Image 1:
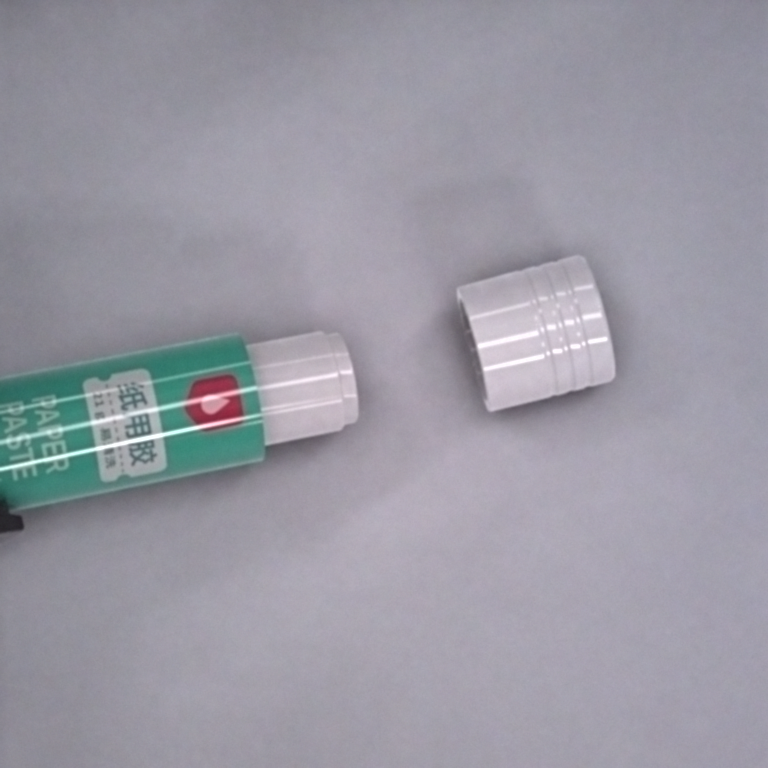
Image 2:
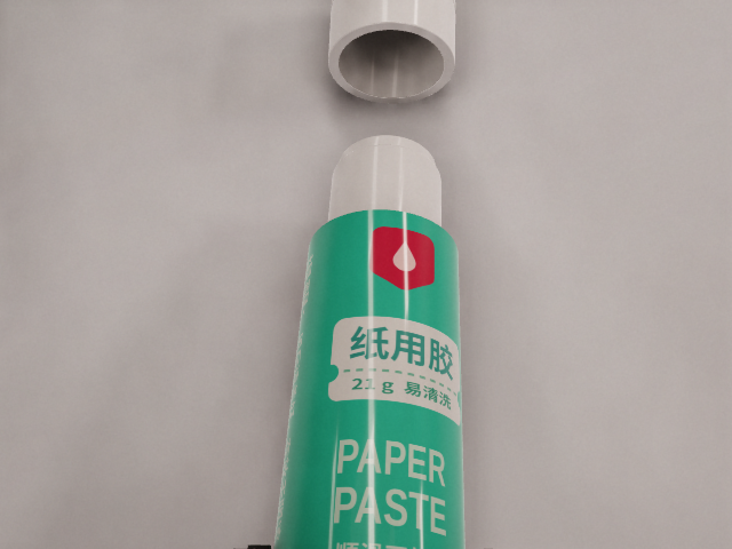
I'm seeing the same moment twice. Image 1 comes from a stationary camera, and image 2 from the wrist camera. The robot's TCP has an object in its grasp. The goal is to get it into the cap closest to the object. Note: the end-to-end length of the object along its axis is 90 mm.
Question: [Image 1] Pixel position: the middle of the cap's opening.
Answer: (473, 349)
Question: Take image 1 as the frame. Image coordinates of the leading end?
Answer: (346, 377)
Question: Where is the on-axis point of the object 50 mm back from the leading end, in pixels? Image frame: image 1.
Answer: (90, 427)
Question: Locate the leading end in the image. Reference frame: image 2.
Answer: (387, 169)
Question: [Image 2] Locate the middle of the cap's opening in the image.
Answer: (391, 66)
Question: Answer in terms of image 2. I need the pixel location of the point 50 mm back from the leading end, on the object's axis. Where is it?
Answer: (375, 432)
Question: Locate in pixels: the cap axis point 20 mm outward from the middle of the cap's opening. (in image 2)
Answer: (388, 153)
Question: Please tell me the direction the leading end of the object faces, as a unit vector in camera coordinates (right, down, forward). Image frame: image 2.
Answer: [0.05, -0.83, 0.55]
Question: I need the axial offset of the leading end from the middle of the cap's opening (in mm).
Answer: 25.3 mm
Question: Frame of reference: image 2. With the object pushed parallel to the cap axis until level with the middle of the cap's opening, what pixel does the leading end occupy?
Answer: (391, 55)
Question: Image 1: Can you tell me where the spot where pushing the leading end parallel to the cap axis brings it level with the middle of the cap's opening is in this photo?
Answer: (472, 344)
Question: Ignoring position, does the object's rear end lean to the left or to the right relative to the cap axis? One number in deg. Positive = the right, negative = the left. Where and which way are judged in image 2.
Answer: -1
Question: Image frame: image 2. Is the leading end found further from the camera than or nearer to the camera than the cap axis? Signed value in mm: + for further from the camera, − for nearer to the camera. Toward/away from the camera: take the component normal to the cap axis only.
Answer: -3.2
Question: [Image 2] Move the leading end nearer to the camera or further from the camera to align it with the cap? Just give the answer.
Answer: Further
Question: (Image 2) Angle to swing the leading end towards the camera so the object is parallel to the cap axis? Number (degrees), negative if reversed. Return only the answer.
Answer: +11
